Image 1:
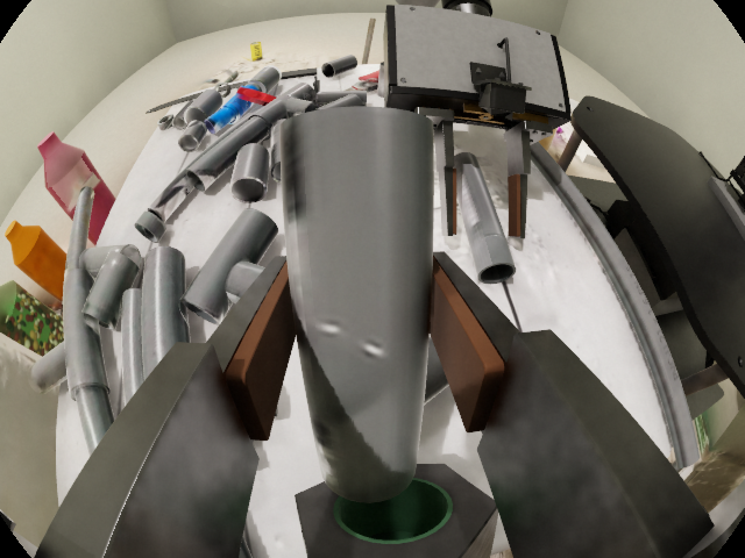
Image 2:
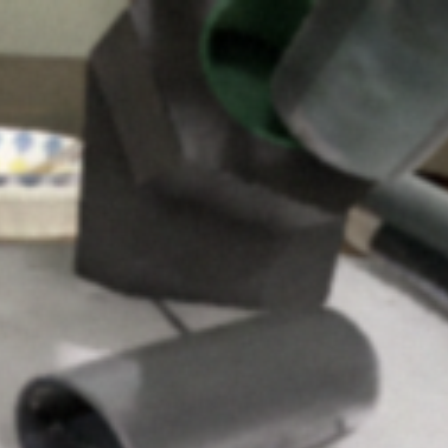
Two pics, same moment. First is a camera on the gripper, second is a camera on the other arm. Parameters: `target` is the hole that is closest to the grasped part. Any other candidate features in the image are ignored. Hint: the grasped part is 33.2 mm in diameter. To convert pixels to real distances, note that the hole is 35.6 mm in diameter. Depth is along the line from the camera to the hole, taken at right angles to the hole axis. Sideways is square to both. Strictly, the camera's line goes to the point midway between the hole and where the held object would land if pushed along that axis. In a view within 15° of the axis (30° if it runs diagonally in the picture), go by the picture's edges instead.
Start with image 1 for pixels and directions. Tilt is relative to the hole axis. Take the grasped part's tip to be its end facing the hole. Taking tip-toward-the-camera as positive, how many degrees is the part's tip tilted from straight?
-23.1 degrees
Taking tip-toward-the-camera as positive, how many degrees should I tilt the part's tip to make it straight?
23.1 degrees
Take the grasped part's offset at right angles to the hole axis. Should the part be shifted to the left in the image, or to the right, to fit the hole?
It should be shifted to the right.
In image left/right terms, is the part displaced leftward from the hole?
Yes
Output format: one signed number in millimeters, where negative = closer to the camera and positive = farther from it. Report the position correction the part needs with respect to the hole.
-12
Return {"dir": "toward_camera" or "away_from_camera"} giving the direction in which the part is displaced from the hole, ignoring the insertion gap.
{"dir": "away_from_camera"}
